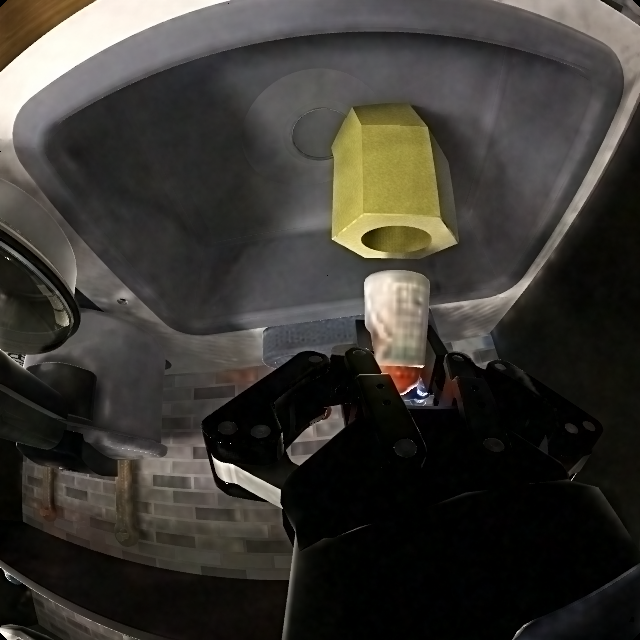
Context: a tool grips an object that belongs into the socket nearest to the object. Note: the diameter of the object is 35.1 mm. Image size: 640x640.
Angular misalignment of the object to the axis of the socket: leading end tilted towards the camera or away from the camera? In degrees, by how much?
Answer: 3 deg away
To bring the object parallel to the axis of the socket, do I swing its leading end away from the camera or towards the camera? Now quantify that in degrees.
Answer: 3 deg towards
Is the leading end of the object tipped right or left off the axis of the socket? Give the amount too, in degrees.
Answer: 1 deg right
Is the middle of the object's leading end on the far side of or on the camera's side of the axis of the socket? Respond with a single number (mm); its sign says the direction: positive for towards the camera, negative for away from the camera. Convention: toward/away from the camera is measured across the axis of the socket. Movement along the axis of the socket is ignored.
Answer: -11.0
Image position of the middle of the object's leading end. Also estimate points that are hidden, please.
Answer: [397, 279]
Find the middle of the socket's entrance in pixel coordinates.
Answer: [396, 240]
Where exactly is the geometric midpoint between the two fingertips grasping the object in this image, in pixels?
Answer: [390, 339]
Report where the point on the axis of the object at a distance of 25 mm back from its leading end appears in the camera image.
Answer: [396, 325]
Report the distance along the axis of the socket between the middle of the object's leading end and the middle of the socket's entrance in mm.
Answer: 17.9 mm
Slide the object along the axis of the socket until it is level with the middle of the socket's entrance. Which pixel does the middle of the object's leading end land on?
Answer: [396, 248]
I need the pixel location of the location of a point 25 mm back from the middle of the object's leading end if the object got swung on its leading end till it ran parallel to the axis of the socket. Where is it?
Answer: [397, 326]
